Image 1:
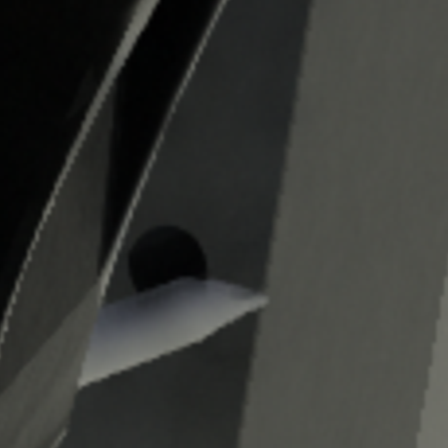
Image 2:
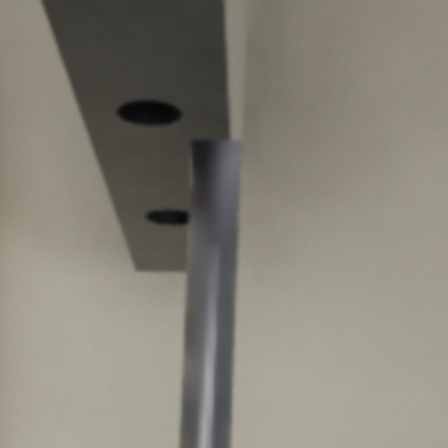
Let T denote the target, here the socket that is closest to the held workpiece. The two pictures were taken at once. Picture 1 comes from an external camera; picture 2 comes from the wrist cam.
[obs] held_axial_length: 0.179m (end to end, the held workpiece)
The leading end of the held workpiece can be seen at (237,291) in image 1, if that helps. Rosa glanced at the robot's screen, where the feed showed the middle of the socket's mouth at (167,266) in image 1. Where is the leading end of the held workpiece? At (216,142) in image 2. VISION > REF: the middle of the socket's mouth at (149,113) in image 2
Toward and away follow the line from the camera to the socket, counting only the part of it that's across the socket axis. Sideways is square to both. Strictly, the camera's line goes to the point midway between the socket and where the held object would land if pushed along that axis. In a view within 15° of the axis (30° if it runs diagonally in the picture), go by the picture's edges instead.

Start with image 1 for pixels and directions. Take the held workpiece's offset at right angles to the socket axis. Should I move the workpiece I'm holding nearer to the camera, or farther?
I should move it farther.
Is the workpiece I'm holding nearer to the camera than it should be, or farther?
It's nearer than it should be.
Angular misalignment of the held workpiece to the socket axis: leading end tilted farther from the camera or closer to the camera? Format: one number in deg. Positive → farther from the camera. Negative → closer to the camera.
0.9
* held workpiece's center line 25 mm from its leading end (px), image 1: (133,330)
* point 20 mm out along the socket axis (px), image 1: (82,301)
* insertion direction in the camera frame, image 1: [0.26, -0.18, 0.95]
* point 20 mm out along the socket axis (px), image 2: (140,304)
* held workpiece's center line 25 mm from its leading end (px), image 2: (207,384)
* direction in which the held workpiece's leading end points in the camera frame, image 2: [0.04, -0.99, 0.16]
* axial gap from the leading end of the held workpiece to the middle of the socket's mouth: 3 mm
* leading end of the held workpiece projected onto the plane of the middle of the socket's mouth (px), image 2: (217,114)
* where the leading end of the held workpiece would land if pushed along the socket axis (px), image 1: (248,286)
